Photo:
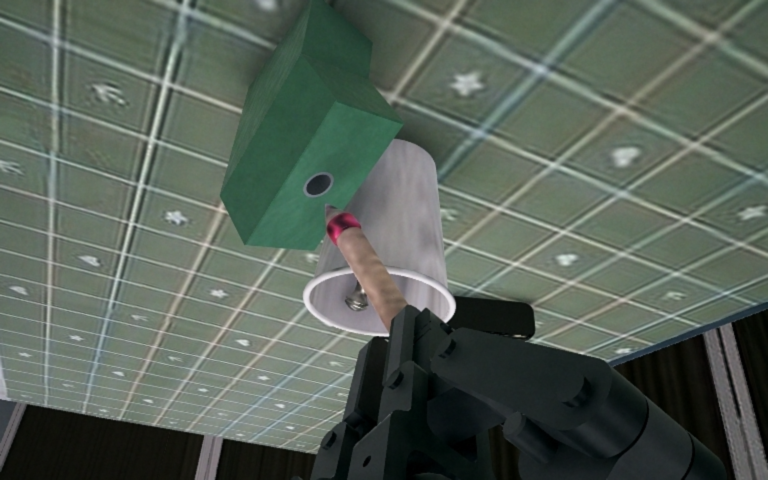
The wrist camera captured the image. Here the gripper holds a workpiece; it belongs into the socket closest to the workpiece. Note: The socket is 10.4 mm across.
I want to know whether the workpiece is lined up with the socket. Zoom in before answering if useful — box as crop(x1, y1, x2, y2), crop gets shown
crop(280, 150, 400, 270)
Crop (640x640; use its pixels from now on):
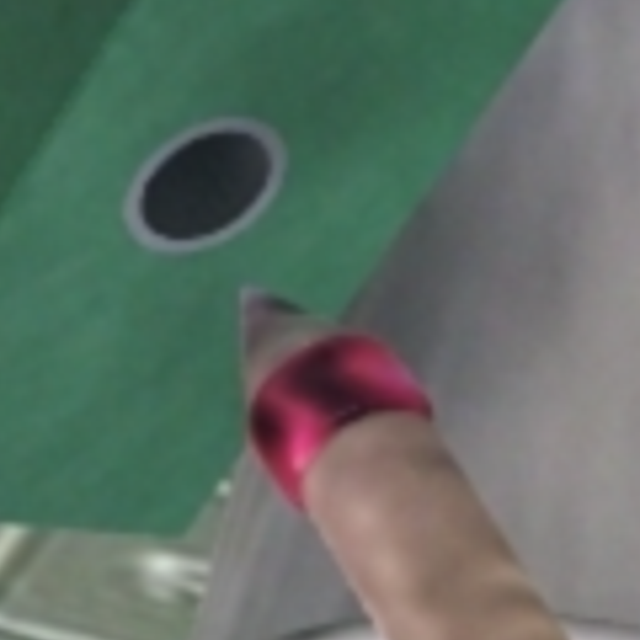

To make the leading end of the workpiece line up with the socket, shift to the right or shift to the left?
Right

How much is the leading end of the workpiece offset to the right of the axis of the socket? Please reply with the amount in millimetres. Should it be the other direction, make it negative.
-1.6

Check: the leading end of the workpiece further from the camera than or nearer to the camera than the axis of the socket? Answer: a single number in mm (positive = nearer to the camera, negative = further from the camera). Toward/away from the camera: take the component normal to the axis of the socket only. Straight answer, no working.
-3.7
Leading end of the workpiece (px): [245, 288]
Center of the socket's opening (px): [206, 186]
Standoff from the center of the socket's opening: 7.0 mm
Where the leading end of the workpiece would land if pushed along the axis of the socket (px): [205, 225]
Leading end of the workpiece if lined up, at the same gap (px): [247, 249]
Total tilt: 0 degrees
